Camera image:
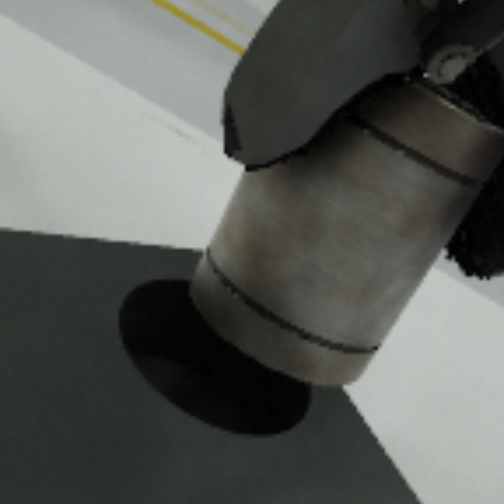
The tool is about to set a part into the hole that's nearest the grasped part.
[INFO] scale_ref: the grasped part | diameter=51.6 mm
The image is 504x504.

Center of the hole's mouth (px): (220, 352)
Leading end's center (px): (279, 326)
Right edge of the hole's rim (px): (307, 412)
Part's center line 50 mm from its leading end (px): (373, 156)
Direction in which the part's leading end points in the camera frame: [-0.48, 0.76, 0.45]
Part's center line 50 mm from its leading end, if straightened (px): (387, 174)
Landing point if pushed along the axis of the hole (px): (255, 360)
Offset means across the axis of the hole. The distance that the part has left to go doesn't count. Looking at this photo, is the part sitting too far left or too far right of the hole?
It's sitting too far right.
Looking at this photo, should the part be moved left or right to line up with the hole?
It should be moved left.
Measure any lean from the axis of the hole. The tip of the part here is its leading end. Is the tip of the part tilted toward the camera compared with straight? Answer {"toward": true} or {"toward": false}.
{"toward": true}
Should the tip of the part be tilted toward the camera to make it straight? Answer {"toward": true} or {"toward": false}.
{"toward": false}
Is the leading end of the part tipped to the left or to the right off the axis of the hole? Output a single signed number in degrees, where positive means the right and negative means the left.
6
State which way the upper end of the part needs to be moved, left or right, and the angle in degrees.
Right, 6 degrees
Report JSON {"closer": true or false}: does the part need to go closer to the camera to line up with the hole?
{"closer": true}
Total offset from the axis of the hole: 11.0 mm
